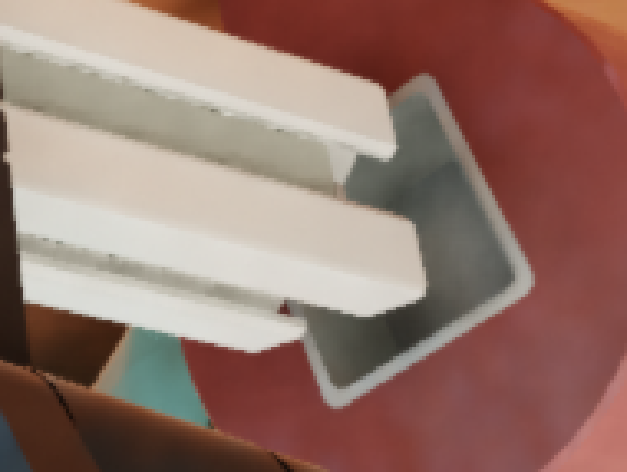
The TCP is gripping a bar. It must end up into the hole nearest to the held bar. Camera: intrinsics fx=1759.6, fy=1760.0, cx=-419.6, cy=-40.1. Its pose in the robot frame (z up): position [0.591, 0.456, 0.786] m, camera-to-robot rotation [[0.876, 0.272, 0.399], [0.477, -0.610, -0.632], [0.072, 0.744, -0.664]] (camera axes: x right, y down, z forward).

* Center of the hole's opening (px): (379, 240)
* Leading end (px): (311, 219)
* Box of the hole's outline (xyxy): [260, 86, 520, 394]
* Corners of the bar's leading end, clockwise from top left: (211, 154), (382, 78), (429, 296), (244, 355)
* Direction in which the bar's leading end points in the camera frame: [0.88, 0.25, 0.41]
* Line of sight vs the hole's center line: 41 degrees
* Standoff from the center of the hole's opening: 11.8 mm
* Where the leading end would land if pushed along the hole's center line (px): (396, 245)
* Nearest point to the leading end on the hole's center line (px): (294, 214)

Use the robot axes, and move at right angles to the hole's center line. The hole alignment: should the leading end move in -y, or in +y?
-y

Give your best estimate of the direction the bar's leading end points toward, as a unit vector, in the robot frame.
[1.00, 0.01, -0.02]

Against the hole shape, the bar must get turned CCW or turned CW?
CCW

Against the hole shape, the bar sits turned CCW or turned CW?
CW

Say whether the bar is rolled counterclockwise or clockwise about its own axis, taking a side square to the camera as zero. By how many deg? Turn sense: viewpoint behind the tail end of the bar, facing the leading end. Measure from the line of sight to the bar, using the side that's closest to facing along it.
Counterclockwise, 30 degrees

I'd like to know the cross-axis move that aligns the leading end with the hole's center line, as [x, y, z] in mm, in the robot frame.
[0.0, -1.5, -1.5]

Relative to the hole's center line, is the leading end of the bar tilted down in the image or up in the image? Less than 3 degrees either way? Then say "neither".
neither

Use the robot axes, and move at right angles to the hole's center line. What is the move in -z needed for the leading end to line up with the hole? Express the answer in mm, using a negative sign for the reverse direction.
1.5

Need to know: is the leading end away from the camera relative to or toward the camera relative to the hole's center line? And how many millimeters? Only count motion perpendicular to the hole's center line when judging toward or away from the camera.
Toward, 2.1 mm

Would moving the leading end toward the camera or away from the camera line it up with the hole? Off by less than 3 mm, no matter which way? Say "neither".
neither

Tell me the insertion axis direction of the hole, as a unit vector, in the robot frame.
[1.00, 0.00, 0.00]
